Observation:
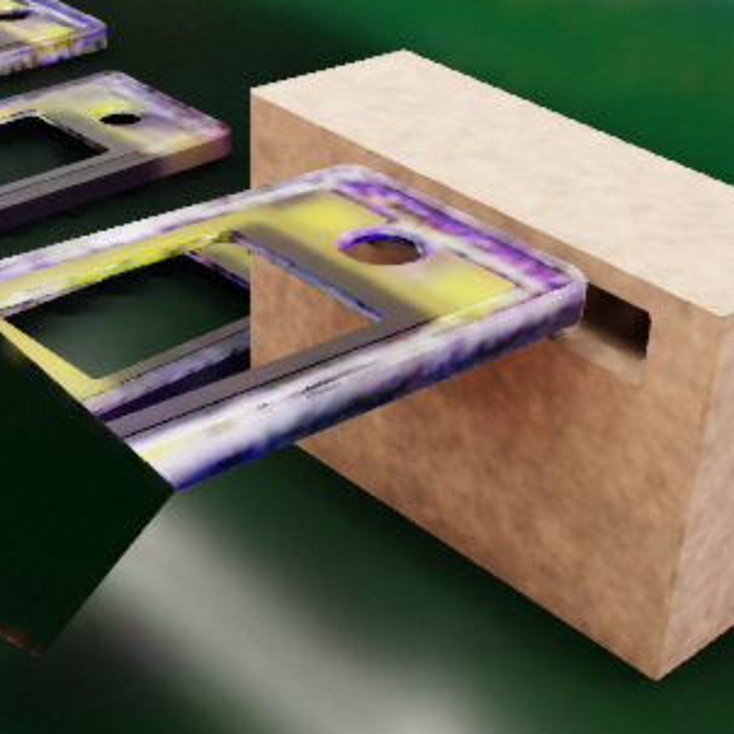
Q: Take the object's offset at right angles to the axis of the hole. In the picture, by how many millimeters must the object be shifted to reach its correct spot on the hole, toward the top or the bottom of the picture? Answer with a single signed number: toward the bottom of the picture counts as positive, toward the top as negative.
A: +7.2 mm
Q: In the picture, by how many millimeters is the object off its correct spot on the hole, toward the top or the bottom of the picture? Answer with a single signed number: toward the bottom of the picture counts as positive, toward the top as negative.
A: -7.2 mm
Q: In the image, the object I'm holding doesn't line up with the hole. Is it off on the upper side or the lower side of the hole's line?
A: upper
